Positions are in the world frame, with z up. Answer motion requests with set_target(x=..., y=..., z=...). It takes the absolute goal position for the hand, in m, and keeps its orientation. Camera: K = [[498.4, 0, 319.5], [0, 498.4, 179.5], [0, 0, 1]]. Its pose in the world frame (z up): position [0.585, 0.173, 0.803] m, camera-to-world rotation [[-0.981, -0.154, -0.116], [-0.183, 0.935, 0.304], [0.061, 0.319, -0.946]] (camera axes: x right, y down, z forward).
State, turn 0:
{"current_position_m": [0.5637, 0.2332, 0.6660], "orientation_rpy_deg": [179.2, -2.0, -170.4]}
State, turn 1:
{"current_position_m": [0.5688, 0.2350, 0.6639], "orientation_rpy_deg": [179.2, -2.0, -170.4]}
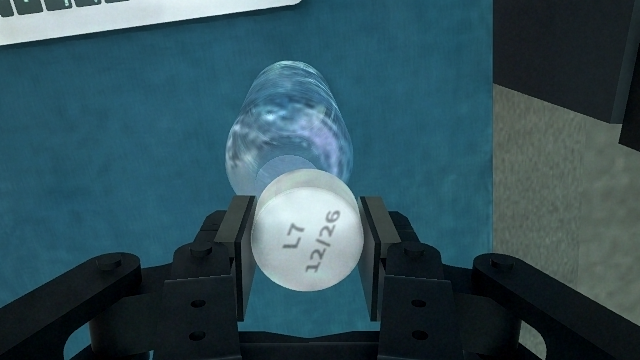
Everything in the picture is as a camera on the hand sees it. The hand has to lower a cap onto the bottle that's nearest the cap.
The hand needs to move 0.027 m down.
set_target(x=0.5688, y=0.2350, z=0.6369)

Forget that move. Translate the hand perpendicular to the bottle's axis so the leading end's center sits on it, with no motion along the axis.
set_target(x=0.5738, y=0.2387, z=0.6639)
